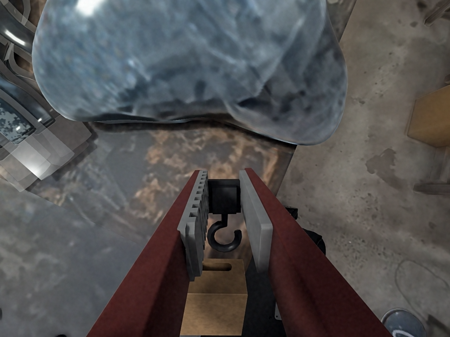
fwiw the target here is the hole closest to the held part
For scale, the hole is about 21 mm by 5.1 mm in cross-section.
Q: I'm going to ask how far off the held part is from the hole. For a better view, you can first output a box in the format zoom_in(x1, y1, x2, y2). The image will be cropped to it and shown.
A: zoom_in(120, 150, 300, 330)
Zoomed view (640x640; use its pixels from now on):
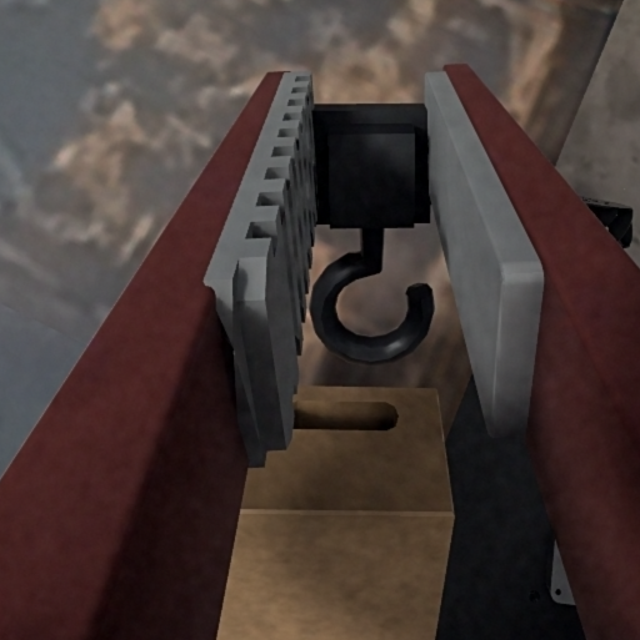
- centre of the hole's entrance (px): [341, 415]
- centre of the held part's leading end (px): [372, 362]
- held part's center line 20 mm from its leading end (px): [371, 251]
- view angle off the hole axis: 34°
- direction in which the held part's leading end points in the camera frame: [0.00, 0.99, 0.17]
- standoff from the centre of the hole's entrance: 17.3 mm
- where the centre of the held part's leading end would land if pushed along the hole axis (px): [368, 433]

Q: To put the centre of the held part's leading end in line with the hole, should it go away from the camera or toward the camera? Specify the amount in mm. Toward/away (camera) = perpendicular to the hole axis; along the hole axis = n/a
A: 2.9 mm away

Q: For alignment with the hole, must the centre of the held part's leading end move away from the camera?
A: yes

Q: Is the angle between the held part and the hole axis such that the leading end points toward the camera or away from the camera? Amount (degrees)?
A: 10° toward

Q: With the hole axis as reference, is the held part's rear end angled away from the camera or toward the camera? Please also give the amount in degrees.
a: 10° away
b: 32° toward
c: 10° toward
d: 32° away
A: a

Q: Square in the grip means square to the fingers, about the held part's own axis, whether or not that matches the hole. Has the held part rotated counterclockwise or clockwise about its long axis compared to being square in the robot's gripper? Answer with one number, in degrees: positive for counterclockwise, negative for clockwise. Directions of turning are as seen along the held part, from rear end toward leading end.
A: -1

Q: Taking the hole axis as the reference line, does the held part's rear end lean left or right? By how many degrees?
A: 2° left

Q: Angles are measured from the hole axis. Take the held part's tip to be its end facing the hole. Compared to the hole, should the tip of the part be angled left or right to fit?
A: Left.

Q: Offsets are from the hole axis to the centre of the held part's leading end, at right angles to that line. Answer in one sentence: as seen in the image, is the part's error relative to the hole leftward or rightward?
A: Its error is rightward.

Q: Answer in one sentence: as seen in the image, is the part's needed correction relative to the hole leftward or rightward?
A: Its needed correction is leftward.
